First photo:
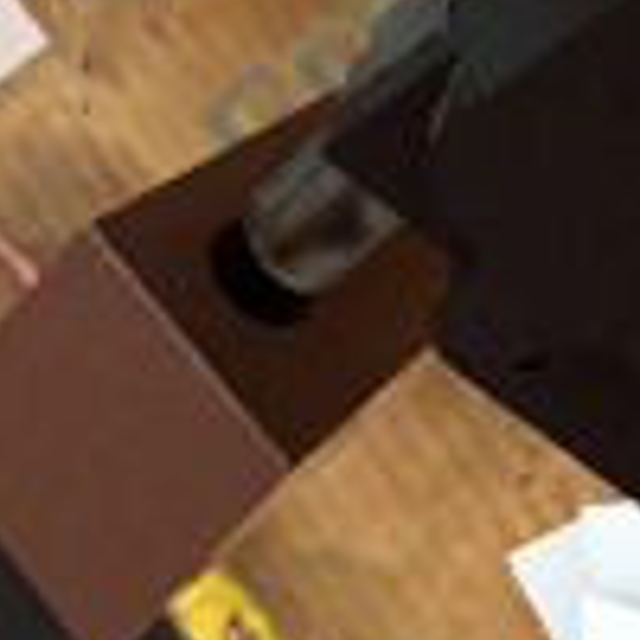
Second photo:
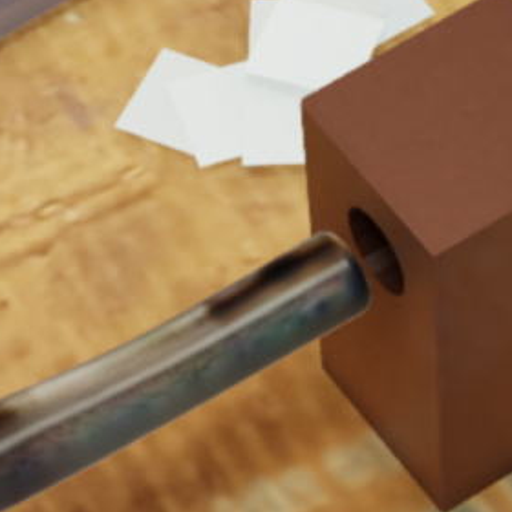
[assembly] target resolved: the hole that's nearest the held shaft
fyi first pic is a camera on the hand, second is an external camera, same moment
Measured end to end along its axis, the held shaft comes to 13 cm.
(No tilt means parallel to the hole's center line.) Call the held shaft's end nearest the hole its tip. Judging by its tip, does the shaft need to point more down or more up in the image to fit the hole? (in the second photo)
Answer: up
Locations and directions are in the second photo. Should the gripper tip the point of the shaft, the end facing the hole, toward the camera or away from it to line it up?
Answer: Away from it
